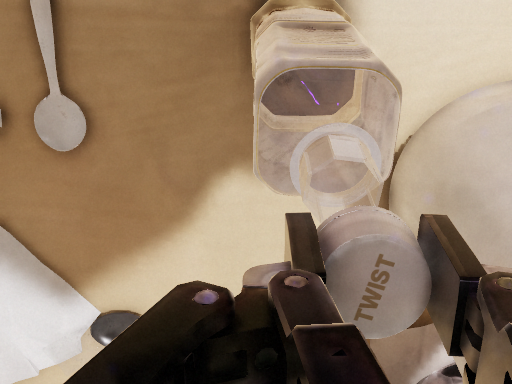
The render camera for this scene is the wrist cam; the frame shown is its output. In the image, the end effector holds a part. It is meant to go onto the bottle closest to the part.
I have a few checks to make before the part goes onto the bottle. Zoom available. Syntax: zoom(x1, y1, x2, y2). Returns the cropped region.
zoom(240, 90, 490, 340)
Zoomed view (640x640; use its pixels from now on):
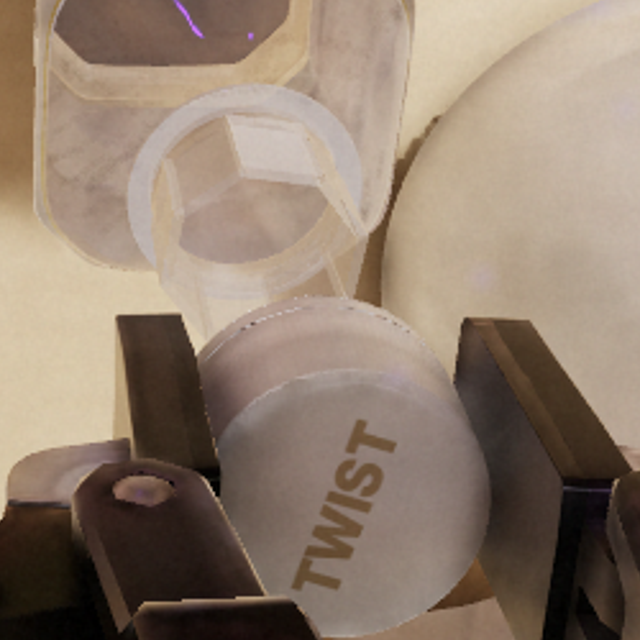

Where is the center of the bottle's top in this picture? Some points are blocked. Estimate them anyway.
(263, 261)

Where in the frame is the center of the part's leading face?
(311, 429)

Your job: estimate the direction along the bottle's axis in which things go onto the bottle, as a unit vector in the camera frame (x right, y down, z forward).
[0.00, -0.45, 0.90]

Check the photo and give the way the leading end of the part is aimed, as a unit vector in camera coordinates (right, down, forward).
[0.01, -0.28, 0.96]

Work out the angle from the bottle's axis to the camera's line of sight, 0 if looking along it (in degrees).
28

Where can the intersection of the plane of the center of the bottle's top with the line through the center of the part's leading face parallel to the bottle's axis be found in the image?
(278, 316)

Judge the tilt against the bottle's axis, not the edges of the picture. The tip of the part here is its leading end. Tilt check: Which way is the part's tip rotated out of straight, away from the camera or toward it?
The tip is rotated 10° away from the camera.

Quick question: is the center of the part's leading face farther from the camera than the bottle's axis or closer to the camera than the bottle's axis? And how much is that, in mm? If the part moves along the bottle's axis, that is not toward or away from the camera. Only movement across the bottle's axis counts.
8.3 mm farther
